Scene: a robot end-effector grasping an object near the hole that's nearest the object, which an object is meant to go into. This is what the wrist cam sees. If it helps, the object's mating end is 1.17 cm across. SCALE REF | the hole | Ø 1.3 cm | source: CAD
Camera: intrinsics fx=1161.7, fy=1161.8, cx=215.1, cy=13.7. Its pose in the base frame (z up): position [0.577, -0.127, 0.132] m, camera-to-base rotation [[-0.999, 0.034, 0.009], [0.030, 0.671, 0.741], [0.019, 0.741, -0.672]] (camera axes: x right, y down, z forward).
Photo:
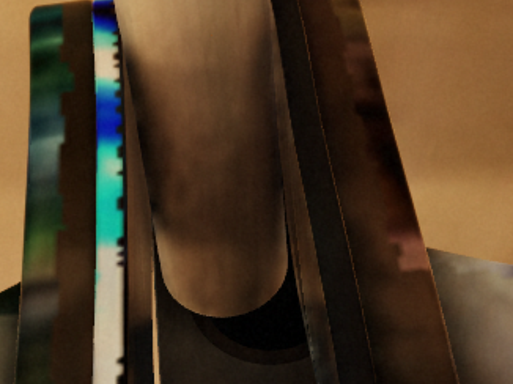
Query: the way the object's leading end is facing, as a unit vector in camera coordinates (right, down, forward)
[0.08, 0.78, 0.62]

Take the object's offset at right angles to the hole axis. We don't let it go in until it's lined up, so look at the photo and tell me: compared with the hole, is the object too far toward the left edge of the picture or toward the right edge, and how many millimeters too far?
Toward the left edge, 4.0 mm

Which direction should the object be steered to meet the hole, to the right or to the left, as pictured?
It should be steered to the right.

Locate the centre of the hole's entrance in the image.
[270, 284]

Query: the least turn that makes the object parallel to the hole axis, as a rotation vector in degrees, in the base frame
[-9, 0, -1]

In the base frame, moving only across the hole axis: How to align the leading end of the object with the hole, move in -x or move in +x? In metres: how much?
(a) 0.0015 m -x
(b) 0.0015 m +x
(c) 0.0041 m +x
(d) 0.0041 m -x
d

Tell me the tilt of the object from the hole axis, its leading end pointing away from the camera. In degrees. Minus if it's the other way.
-9

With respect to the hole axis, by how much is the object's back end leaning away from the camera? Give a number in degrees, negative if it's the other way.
9

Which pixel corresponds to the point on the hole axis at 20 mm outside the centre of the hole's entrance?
[261, 159]

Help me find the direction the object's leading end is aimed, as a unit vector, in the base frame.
[-0.05, 0.99, 0.16]

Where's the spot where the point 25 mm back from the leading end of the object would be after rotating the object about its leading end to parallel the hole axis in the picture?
[203, 103]

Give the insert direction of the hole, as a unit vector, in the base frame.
[-0.04, 1.00, 0.00]

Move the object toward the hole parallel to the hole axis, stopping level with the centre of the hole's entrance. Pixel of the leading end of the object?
[225, 274]

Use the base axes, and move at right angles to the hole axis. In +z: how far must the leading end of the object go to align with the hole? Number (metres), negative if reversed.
0.0013

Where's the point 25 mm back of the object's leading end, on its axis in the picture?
[200, 65]

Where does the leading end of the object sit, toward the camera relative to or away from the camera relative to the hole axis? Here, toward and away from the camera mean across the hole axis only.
Away

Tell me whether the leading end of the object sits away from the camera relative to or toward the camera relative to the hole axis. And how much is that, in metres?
Away, 0.0015 m

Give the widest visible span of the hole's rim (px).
141 px

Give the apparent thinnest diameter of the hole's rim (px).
127 px

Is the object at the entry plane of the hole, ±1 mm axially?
Yes

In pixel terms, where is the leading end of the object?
[225, 269]
